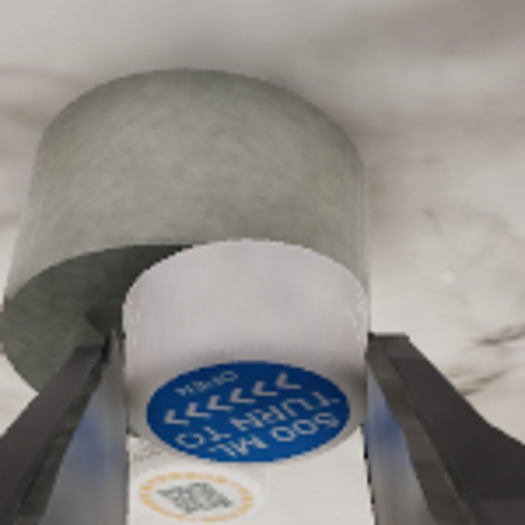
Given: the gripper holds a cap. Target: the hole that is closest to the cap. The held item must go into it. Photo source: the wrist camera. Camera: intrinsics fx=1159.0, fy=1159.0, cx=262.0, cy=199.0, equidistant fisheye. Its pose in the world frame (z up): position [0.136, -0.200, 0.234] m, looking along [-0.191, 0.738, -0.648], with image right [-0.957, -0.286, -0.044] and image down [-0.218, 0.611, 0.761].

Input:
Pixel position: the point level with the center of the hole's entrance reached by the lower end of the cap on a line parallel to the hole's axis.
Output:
[246, 300]

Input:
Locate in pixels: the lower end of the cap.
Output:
[245, 314]

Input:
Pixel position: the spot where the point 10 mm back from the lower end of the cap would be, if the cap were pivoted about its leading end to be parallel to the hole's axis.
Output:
[241, 381]

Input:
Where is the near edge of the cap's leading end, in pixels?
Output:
[254, 238]

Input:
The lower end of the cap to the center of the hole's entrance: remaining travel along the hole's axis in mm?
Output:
2 mm

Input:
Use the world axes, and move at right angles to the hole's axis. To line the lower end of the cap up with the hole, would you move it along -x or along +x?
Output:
+x

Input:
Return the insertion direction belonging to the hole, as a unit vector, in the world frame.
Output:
[0.00, 0.00, -1.00]

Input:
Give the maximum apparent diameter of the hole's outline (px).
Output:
231

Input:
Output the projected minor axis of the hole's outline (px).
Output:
123

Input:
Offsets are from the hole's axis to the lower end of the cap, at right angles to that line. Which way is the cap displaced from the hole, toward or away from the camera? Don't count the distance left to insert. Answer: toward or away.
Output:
toward

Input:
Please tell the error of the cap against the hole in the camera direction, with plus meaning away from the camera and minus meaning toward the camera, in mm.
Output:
-15 mm

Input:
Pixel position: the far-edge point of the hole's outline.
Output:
[180, 415]

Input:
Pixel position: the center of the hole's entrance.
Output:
[182, 358]

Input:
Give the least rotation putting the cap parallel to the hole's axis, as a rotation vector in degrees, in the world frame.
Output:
[-1, 4, 0]

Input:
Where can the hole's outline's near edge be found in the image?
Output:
[185, 291]

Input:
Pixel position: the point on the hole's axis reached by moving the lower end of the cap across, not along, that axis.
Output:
[181, 371]

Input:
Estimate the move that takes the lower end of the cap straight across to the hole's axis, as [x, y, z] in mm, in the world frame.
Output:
[4.5, 16.5, 0.0]
